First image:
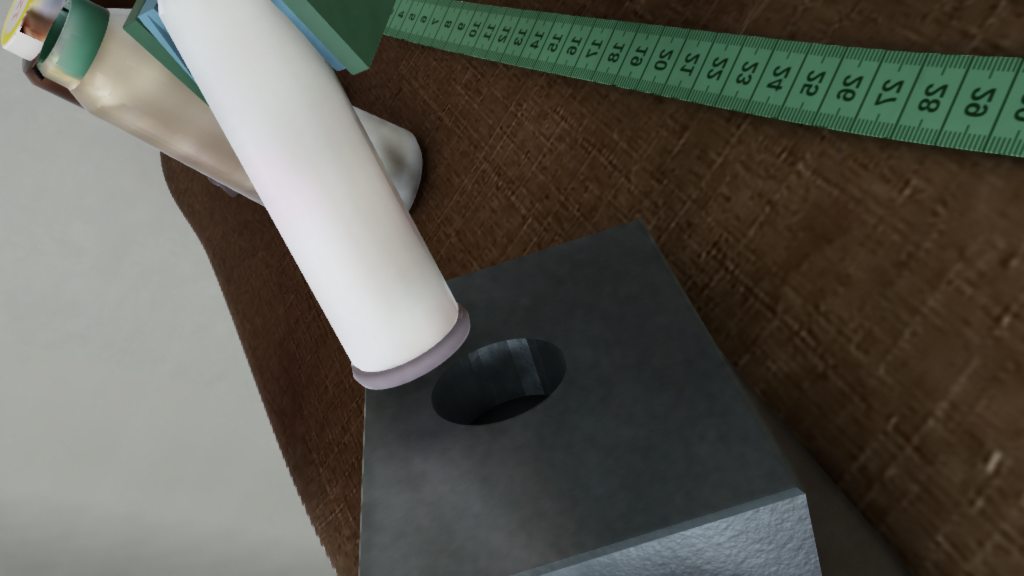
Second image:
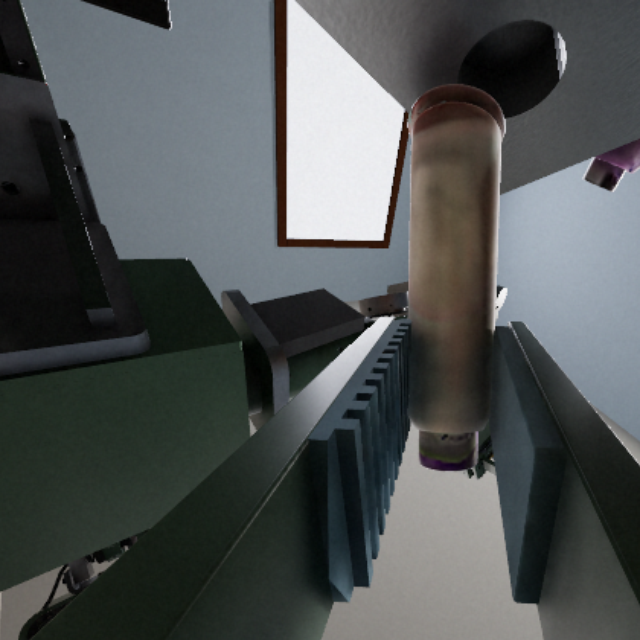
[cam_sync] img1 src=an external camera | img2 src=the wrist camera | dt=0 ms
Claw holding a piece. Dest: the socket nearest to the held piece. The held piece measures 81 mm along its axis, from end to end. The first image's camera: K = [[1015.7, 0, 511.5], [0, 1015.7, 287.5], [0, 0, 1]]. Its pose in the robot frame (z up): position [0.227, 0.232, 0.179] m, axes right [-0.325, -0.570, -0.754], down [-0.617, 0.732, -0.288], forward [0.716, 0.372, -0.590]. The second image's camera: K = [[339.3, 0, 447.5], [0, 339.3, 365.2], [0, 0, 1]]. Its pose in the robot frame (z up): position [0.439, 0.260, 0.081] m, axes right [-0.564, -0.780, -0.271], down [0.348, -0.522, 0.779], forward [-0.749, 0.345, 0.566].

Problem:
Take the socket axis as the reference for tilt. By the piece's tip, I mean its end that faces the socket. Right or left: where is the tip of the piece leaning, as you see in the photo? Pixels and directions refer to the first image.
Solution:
right
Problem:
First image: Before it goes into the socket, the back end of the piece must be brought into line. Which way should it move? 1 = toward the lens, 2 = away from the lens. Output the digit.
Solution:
1
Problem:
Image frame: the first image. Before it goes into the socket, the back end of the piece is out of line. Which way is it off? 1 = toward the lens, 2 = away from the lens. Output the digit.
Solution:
2
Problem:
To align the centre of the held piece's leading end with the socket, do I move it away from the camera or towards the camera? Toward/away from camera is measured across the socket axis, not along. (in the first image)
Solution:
Towards
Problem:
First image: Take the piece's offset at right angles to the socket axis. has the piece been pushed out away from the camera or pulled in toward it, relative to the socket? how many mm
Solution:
pushed out away from the camera, 7 mm
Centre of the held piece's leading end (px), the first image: (414, 350)
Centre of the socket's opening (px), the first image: (498, 379)
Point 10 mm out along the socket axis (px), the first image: (481, 332)
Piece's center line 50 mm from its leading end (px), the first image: (272, 99)
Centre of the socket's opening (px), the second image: (510, 77)
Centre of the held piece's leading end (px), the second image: (456, 124)
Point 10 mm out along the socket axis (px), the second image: (516, 118)
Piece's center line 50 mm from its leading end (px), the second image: (451, 331)
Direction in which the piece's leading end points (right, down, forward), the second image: [0.03, -1.00, 0.02]
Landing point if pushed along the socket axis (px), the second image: (452, 92)
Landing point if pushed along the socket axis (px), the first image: (428, 385)
